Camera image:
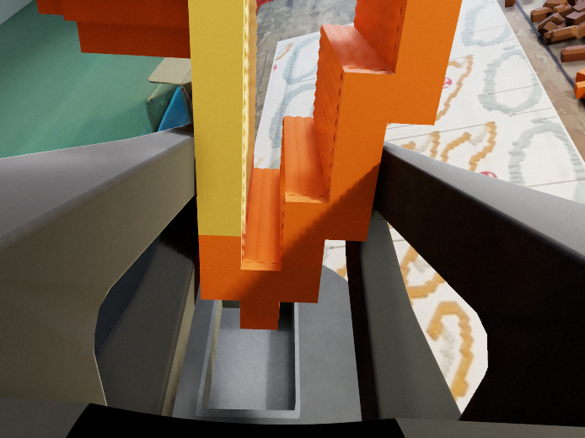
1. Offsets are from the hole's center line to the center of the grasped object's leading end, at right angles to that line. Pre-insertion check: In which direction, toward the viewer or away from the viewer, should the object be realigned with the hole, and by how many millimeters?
Away from the viewer, 8.1 mm
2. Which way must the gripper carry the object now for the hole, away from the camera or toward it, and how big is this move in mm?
Away from the camera, 8.1 mm.
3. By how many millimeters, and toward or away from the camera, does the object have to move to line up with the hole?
8.1 mm away from the camera.
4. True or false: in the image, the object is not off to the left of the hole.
True
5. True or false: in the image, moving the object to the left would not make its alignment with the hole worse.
True
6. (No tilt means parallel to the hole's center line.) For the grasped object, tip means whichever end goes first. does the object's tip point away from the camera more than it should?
no
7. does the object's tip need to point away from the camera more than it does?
yes
